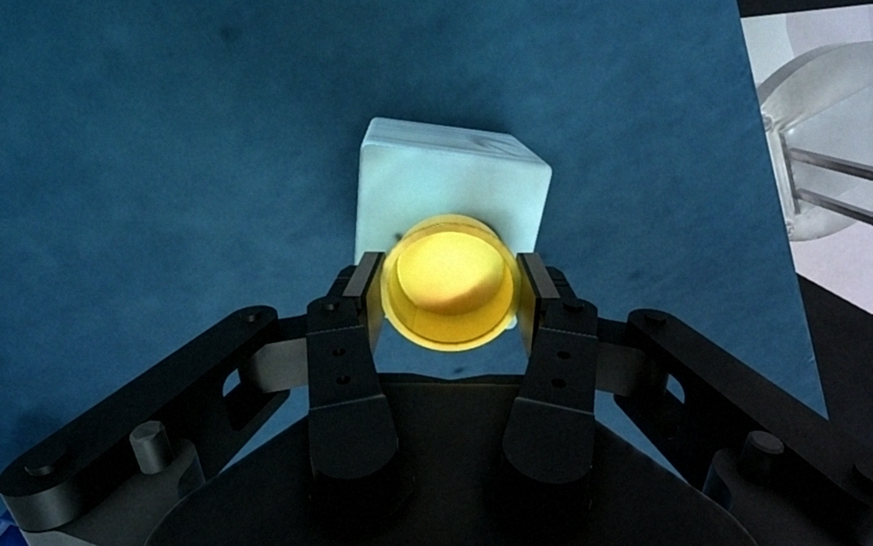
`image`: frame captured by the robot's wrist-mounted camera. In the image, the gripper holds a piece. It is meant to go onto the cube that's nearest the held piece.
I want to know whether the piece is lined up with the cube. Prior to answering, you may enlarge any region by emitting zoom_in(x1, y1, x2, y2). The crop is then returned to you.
zoom_in(250, 0, 660, 410)
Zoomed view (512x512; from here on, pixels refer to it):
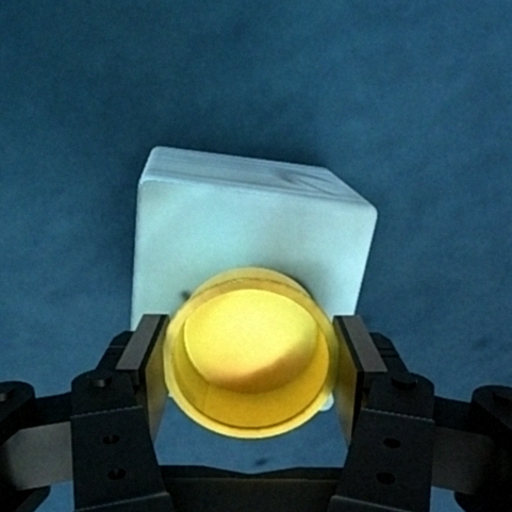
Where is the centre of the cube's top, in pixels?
(246, 308)
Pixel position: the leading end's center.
(250, 334)
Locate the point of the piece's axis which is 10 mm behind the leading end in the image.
(250, 349)
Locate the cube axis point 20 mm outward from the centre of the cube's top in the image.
(252, 335)
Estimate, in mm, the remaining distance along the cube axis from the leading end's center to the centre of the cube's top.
11.9 mm
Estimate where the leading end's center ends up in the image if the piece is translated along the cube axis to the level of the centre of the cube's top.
(246, 318)
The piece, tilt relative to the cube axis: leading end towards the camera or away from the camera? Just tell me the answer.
Away
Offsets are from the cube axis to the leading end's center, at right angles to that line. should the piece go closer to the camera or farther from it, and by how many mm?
closer to the camera, 3.3 mm
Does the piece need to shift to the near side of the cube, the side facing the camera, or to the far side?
near
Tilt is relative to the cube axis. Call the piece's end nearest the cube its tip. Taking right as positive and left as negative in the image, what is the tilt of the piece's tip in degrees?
5°
